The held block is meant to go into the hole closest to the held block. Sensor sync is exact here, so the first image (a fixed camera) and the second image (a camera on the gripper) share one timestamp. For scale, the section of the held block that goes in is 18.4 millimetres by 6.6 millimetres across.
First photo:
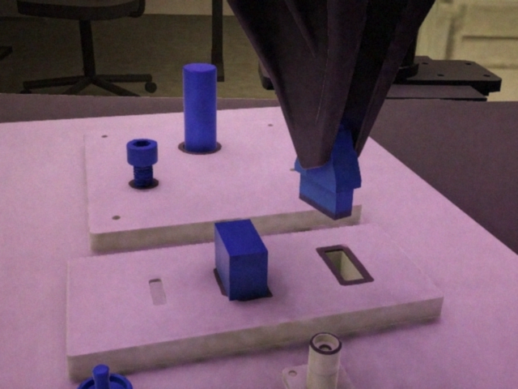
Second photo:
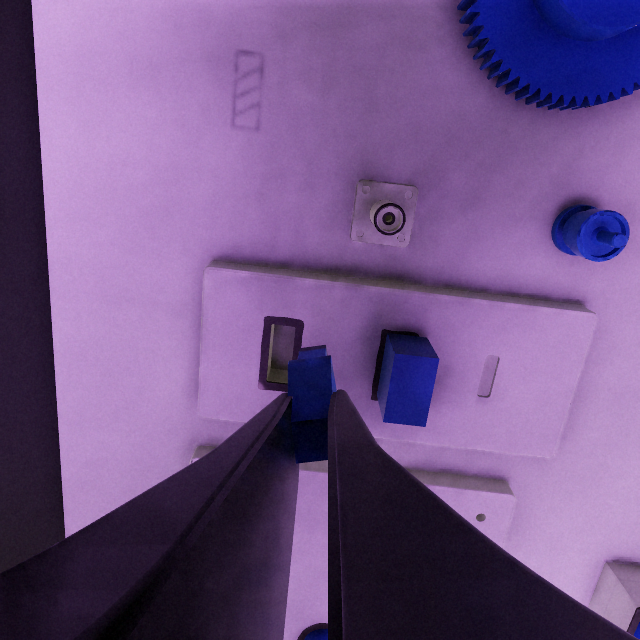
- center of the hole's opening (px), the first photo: [343, 264]
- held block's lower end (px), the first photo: [324, 206]
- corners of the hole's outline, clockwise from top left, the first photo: [323, 250], [342, 248], [366, 278], [345, 281]
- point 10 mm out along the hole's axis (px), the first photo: [346, 239]
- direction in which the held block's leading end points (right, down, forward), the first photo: [-0.02, 0.91, 0.41]
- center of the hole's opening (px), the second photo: [280, 355]
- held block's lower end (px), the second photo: [318, 379]
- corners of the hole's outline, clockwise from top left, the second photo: [271, 323], [295, 326], [289, 385], [265, 382]
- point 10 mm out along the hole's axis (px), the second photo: [276, 368]
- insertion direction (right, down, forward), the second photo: [0.03, -0.31, 0.95]
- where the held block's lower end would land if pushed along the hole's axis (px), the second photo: [321, 342]
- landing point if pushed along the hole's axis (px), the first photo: [317, 277]
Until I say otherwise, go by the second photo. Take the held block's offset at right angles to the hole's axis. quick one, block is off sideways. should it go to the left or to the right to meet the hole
to the left
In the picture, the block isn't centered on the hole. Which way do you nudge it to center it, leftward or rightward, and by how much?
Leftward, 11 mm
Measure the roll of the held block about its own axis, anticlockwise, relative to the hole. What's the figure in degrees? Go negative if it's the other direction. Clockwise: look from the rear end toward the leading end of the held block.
16
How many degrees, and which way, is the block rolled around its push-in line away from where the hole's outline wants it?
16° counterclockwise.
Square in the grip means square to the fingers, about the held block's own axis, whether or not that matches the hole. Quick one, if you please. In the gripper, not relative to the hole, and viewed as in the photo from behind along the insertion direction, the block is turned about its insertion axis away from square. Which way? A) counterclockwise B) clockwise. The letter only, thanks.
A
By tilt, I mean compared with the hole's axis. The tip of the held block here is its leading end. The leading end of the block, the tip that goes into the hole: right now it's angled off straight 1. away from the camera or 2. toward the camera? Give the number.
2
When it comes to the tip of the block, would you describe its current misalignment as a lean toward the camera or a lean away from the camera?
Toward
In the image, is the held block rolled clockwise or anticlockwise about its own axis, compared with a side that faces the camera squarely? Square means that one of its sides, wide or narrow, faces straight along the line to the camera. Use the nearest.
anticlockwise
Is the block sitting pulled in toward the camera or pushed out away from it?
Pulled in toward the camera, 6 mm.
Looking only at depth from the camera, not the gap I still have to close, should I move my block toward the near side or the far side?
Toward the far side.
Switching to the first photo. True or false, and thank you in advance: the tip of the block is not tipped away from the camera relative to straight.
True
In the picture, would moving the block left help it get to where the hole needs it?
No
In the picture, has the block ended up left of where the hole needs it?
Yes
